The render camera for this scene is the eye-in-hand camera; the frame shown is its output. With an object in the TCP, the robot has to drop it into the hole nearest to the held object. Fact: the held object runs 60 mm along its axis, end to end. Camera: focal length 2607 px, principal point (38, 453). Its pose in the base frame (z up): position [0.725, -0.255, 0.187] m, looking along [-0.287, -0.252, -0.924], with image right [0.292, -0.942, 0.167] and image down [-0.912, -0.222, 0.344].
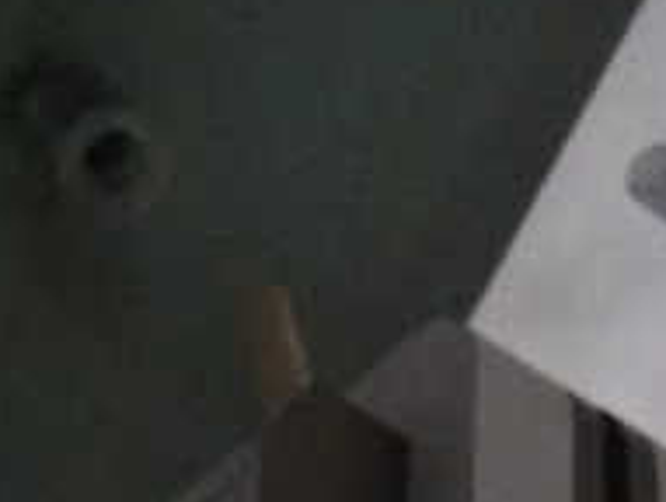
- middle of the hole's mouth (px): (115, 162)
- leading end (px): (263, 300)
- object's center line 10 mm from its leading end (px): (287, 391)

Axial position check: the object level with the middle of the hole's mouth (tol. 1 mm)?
no
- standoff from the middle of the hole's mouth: 34.4 mm
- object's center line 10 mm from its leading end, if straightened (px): (311, 356)
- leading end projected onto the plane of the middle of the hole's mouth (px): (138, 153)

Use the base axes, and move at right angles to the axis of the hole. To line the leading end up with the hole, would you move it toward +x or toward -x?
-x

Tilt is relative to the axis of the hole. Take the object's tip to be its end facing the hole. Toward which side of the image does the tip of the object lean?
Right

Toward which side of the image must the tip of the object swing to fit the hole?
Left

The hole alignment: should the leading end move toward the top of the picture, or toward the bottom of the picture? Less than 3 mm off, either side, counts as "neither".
neither

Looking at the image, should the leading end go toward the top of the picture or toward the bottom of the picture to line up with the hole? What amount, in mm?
0.5 mm down

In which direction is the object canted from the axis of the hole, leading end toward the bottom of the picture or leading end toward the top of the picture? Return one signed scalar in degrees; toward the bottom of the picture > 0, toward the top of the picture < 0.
-11

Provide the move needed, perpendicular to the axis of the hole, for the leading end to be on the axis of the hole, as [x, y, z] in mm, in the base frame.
[-1.0, 1.3, 0.0]

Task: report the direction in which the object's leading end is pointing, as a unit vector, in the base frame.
[0.22, -0.05, -0.98]

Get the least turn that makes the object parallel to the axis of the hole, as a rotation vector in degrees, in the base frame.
[3, 12, 0]

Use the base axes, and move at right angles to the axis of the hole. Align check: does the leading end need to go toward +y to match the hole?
yes

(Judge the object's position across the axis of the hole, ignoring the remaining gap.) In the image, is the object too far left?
No

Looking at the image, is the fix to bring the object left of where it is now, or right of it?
The fix is to bring it left.
